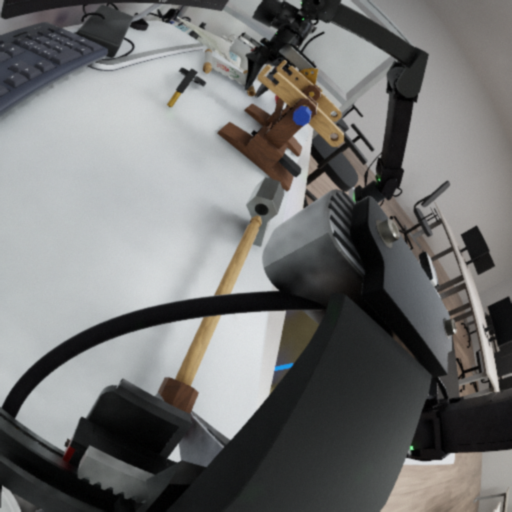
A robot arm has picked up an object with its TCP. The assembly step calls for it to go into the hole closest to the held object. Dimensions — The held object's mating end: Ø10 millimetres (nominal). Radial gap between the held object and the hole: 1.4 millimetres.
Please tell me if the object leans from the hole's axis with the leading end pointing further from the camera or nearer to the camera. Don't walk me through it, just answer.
Nearer
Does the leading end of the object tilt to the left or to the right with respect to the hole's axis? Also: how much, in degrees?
1.3° right
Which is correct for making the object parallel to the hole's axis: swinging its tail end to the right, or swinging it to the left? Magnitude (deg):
1.3° right
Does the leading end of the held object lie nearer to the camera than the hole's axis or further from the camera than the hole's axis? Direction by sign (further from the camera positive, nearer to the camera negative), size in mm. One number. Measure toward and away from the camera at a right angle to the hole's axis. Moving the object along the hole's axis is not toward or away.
+6.0
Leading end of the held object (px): (258, 217)
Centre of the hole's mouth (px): (261, 209)
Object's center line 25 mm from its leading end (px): (249, 236)
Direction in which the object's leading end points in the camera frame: [0.29, -0.71, 0.64]
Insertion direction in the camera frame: [0.26, -0.69, 0.68]
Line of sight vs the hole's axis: 37.5°
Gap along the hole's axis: 5.2 mm
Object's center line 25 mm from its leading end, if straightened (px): (250, 235)
